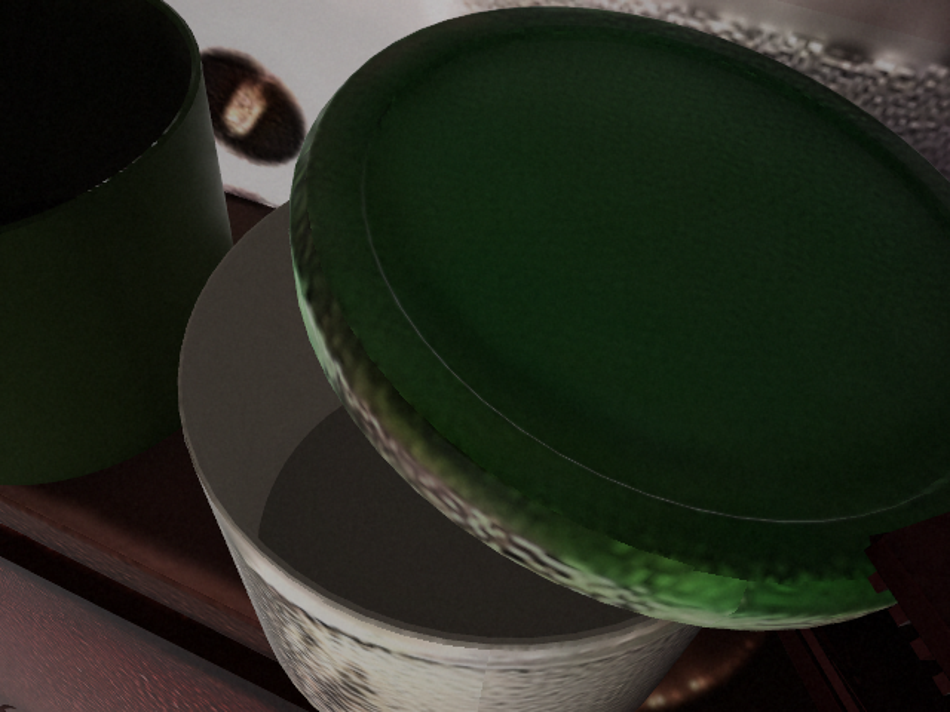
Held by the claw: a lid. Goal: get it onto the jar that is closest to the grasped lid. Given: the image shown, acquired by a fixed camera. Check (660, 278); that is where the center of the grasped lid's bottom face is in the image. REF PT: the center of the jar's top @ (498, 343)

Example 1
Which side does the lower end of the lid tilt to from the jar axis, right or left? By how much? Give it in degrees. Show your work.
Lower end at (660, 278)
10 mm back along its center line: (684, 235)
If it were straight, that would be at (674, 234)
The difference has a component of 10.2 px right
At about 6.5 px/mm, that's 10.2 / 6.5 = 1.6 mm
Its back end leans asin(1.6 / 10) = 9° that way, so its lower end points left
Answer: left, 9°
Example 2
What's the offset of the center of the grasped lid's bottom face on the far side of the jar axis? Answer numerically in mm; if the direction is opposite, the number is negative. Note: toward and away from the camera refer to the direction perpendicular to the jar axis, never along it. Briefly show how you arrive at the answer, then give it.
Lower end at (660, 278), jar at (498, 343)
Gap along the axis ≈ 18.0 mm
Pushed straight on, it lands at (638, 348)
Its miss has a component of 24.7 px to the far side
Scale that way ≈ 4.2 px/mm
Offset = 24.7 / 4.2 = 5.9 mm
Answer: +5.9
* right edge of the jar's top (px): (815, 412)
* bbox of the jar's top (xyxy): [177, 148, 814, 650]
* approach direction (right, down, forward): [-0.06, 0.63, 0.77]
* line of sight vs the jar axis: 40°
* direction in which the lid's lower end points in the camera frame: [-0.21, 0.61, 0.77]
